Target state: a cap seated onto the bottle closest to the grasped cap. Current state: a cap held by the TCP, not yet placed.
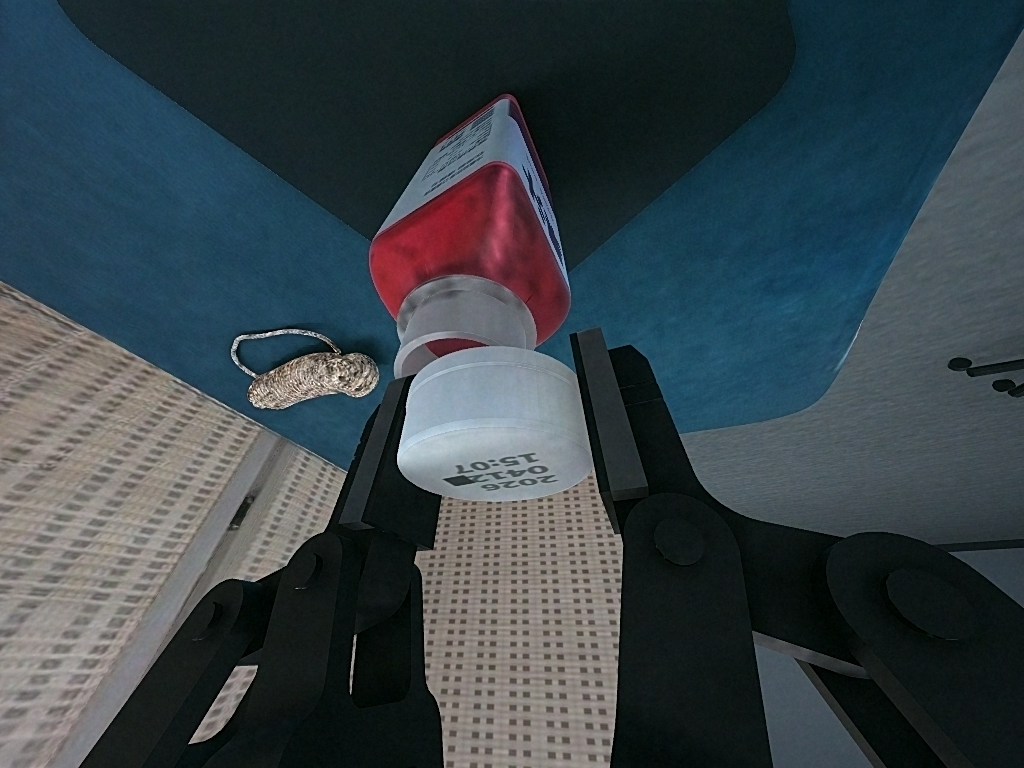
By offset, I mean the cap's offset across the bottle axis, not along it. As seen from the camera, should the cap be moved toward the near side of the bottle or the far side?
far
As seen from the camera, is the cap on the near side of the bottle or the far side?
near
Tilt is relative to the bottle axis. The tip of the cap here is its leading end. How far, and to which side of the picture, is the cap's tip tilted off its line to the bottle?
2.4° to the left
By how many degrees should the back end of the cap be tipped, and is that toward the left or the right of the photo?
2.4°, toward the left.
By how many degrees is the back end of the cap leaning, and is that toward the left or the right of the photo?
2.4°, toward the right.
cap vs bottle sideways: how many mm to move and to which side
9.4 mm, left
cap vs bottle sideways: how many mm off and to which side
9.4 mm, right
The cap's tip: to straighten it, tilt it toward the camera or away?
Away, by 3.4°.
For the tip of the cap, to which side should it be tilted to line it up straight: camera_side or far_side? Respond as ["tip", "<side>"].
["tip", "far_side"]
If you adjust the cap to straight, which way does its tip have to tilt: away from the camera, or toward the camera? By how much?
Away from the camera, 3.4 degrees
